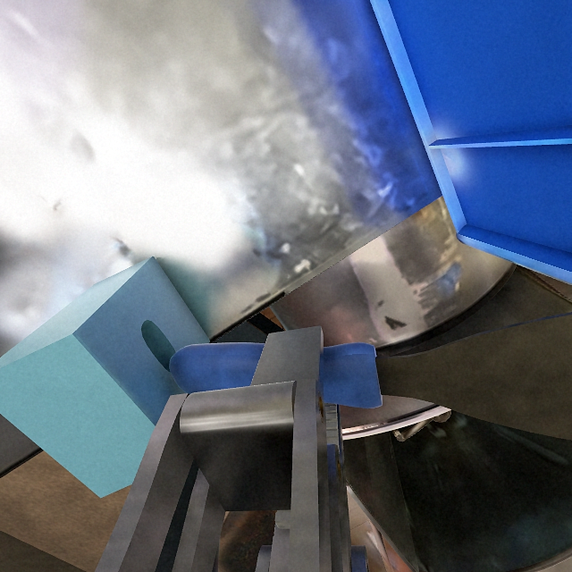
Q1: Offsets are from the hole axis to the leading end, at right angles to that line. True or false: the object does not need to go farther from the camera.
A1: False

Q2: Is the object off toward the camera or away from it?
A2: toward

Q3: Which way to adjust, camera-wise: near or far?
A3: Far.

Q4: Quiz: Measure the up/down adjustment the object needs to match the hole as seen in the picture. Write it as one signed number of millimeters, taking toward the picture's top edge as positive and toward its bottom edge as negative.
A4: +15.7 mm

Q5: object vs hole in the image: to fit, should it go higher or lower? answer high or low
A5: high

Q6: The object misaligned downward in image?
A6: Yes

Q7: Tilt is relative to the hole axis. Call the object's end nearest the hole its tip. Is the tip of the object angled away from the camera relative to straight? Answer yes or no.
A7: yes

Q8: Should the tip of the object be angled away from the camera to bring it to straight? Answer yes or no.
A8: no

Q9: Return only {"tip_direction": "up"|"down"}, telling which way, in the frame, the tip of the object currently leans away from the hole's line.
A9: {"tip_direction": "up"}

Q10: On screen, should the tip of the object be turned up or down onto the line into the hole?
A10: down
